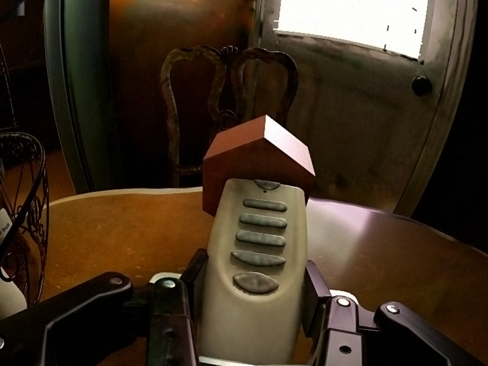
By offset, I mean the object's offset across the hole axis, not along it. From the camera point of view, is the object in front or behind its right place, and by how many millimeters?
In front, 11.3 mm
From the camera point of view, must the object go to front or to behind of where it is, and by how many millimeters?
To behind, 11.3 mm
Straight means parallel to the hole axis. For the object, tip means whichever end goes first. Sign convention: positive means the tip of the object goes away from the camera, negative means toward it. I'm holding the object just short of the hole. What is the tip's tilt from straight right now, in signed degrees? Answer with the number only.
-15
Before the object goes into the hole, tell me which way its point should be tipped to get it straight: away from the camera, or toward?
Away
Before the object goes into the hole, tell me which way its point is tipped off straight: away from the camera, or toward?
Toward
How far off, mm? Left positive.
-5.7 mm
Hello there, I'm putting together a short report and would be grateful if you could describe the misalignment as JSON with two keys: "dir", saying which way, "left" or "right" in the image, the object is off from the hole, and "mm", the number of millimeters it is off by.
{"dir": "right", "mm": 5.7}
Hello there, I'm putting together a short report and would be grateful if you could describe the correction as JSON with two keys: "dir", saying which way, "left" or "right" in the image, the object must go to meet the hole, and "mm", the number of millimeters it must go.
{"dir": "left", "mm": 5.7}
